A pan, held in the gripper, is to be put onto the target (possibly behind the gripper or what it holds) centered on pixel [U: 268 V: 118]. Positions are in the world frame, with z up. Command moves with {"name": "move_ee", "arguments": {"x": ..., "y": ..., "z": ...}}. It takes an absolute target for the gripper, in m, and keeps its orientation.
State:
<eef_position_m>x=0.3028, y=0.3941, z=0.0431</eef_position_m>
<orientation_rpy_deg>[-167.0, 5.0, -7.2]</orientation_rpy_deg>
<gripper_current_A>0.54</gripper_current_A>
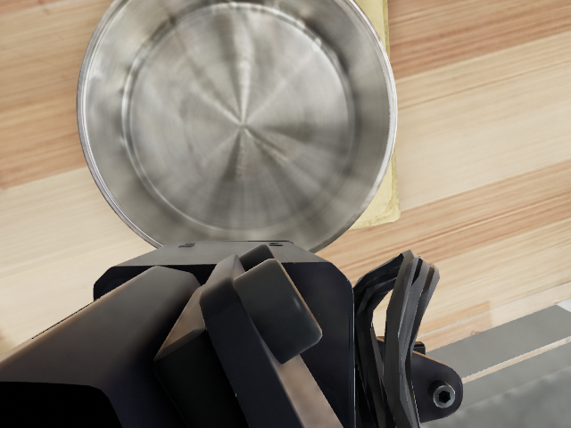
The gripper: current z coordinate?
0.0431 m
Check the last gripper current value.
0.54 A
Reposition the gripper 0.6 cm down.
{"name": "move_ee", "arguments": {"x": 0.3028, "y": 0.3941, "z": 0.0371}}
